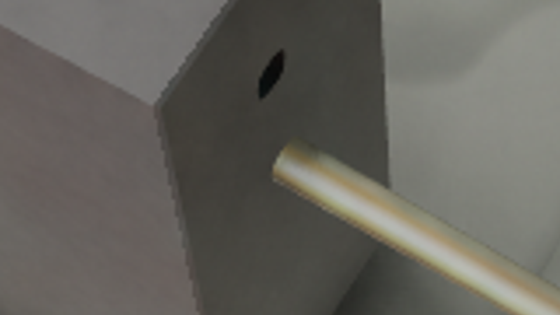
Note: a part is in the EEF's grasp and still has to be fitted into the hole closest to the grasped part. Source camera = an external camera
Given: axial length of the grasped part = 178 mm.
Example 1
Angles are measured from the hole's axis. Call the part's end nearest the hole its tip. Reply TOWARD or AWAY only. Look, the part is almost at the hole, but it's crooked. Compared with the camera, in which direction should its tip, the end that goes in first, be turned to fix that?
AWAY
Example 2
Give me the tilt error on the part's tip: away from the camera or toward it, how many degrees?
Toward the camera, 3.6°
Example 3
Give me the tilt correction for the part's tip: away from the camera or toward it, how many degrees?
Away from the camera, 3.6°
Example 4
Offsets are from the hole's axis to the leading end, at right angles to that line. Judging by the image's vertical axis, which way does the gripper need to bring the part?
Up
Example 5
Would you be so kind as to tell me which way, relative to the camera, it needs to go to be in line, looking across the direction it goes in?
Away from the camera
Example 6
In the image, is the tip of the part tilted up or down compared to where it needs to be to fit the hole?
up
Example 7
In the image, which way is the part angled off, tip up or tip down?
Tip up
